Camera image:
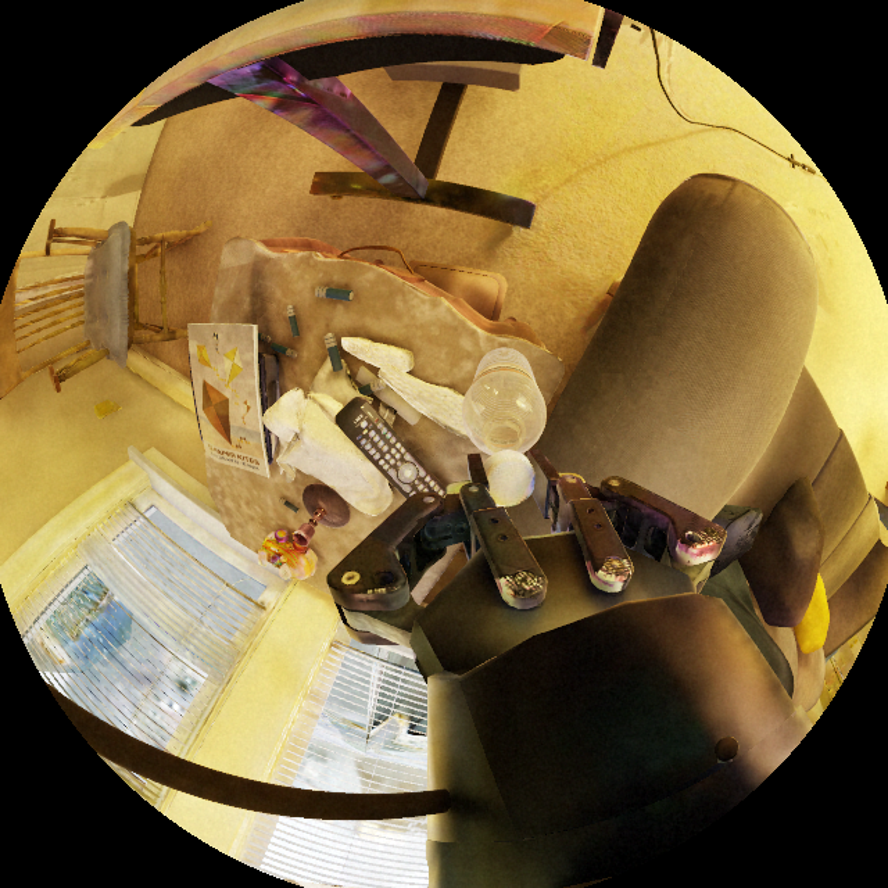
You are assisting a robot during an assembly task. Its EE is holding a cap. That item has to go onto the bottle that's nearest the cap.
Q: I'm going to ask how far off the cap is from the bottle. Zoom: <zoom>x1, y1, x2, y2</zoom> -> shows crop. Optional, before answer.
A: <zoom>450, 390, 590, 530</zoom>
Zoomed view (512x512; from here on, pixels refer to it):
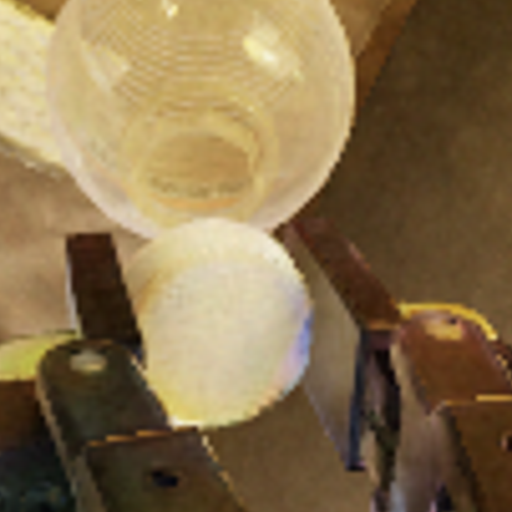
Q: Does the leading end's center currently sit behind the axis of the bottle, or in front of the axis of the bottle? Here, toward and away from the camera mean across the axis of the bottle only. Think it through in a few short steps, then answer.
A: Leading end at [205, 310], bottle at [197, 184]
Gap along the axis ≈ 36.0 mm
Pushed straight on, it lands at [207, 202]
Its miss has a component of 18.0 px away from the viewer
Scale that way ≈ 5.19 px/mm
Offset = 18.0 / 5.19 = 3.5 mm
So: behind
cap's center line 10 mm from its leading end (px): [219, 341]
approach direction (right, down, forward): [0.18, -0.44, 0.88]
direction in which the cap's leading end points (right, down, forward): [-0.01, -0.35, 0.94]
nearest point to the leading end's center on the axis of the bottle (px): [193, 290]
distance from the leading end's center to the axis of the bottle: 4.0 mm
